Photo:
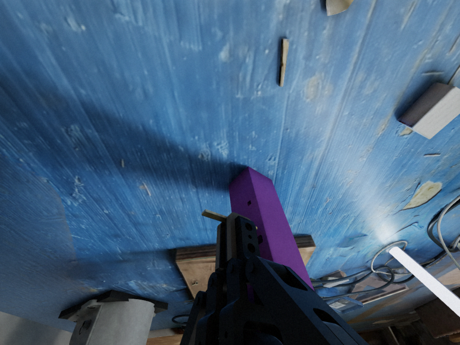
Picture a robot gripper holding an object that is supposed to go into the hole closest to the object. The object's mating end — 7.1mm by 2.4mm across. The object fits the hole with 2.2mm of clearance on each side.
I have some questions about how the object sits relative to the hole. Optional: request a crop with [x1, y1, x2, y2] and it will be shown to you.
[190, 190, 290, 290]
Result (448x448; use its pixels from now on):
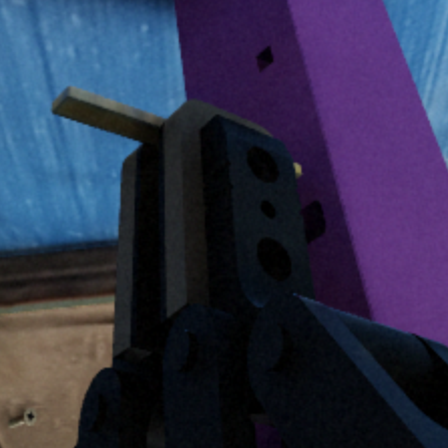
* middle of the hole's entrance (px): (302, 228)
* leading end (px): (294, 177)
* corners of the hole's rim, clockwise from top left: (278, 225), (319, 197), (327, 230), (285, 258)
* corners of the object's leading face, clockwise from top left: (282, 178), (305, 165), (306, 177), (283, 189)
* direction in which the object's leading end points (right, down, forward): [0.83, 0.38, 0.41]
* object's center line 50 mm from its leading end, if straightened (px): (78, 95)
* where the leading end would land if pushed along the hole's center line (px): (300, 180)
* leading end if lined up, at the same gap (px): (295, 225)
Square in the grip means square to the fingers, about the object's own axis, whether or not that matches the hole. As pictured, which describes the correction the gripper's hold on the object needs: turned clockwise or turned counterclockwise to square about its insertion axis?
It needs to be turned counterclockwise.
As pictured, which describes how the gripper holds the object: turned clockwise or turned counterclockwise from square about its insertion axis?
It's held turned clockwise from square.
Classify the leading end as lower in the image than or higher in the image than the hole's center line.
higher
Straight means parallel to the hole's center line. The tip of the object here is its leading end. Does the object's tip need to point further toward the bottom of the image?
Yes
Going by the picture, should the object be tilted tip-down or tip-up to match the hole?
tip-down
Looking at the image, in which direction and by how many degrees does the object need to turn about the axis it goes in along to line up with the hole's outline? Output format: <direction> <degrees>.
counterclockwise 9
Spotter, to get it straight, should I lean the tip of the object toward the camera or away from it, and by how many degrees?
Away from the camera, 4°
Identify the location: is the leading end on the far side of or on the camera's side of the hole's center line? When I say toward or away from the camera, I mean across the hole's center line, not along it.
far side
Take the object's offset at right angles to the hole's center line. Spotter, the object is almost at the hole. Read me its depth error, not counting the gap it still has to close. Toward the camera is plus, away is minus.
-4.3 mm
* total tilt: 4 deg
